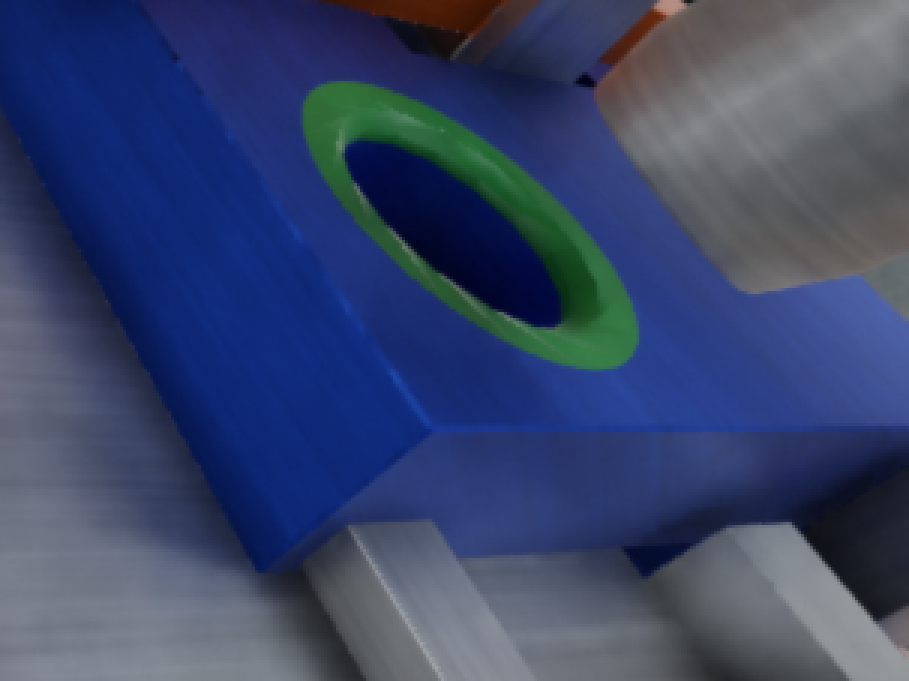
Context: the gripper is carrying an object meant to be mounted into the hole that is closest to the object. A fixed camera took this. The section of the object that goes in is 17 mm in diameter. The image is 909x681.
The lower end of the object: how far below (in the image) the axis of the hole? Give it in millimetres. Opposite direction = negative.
6.9

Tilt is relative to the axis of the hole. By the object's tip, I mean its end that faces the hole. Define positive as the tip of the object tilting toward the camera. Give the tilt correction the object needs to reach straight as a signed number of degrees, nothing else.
-11

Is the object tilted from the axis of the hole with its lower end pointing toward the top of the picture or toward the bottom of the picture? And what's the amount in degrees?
14° up

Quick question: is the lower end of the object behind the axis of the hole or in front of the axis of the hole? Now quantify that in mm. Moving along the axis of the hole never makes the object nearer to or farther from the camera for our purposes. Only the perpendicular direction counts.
8.4 mm in front

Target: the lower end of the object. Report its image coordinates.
(668, 189)

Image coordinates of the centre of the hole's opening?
(466, 213)

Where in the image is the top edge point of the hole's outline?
(356, 118)

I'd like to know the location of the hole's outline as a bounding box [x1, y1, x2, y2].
[346, 115, 590, 324]

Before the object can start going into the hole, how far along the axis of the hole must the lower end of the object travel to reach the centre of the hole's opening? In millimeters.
12.6 mm

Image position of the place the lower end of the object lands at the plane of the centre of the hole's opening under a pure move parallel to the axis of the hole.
(511, 321)
